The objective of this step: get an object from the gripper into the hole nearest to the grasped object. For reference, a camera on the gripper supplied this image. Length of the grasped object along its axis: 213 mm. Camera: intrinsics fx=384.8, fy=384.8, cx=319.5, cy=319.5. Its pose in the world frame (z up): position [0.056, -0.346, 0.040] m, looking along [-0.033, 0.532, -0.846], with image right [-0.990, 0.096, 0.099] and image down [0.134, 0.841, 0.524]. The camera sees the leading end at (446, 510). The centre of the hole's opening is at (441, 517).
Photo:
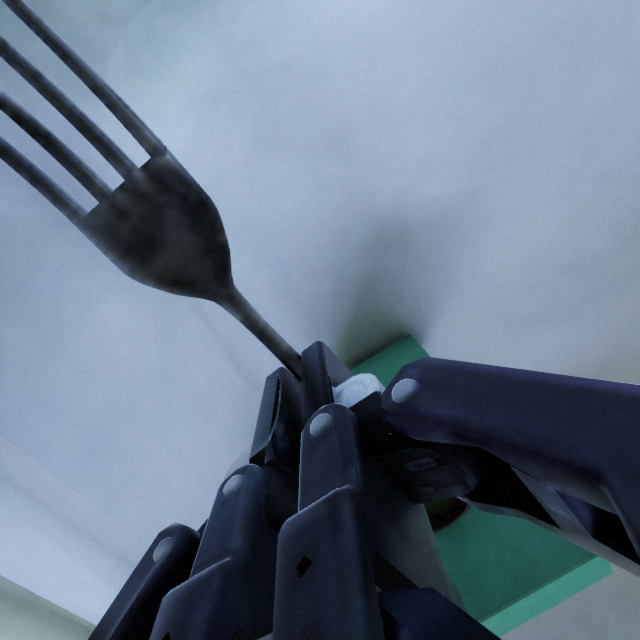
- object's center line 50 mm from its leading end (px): (384, 450)
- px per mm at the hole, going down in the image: 2.4
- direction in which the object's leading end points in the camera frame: [0.60, 0.66, 0.45]
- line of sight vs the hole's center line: 29°
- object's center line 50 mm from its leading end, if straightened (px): (401, 445)
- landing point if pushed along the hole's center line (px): (447, 511)
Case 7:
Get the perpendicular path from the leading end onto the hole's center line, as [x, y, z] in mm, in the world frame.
[2.7, 1.2, 1.5]
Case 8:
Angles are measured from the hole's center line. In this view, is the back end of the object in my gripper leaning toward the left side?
Yes
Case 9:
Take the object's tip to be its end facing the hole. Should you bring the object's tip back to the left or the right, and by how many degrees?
The left, 8°
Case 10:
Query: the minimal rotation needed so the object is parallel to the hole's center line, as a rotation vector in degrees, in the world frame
[-1, -1, -8]
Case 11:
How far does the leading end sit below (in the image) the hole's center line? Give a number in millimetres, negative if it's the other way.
-1.8
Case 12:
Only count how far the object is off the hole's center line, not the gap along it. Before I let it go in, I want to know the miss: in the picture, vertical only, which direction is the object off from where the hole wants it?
Up
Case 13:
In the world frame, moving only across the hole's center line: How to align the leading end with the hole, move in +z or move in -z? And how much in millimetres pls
+z, 1.5 mm
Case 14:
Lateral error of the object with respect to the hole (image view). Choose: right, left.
Right
